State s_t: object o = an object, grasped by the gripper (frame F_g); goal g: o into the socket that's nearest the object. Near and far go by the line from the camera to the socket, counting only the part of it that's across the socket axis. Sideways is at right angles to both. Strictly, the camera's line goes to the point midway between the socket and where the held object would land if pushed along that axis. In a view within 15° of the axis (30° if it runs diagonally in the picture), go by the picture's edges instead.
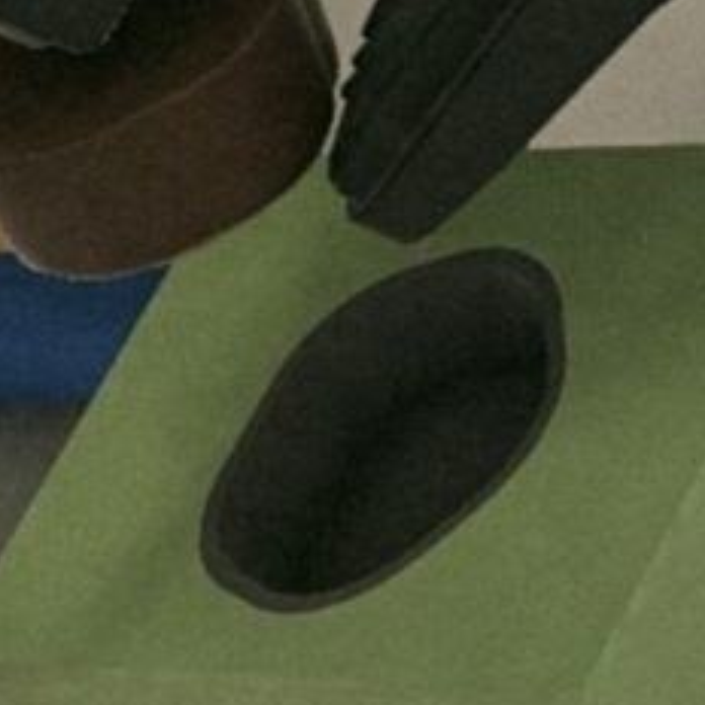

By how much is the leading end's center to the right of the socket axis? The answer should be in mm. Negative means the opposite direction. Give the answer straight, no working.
1

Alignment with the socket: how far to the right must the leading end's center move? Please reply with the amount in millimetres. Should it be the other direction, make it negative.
-1

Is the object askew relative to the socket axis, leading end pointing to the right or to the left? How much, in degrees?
left, 12 degrees

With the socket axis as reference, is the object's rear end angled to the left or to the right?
right

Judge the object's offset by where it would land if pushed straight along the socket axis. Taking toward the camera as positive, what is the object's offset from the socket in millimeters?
4 mm

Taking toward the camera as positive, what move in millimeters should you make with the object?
-4 mm
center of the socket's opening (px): (385, 427)
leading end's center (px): (192, 191)
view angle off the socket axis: 57 degrees
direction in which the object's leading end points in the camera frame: [0.40, 0.73, 0.56]
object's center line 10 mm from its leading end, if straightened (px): (103, 95)
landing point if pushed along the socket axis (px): (421, 437)
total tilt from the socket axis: 13 degrees
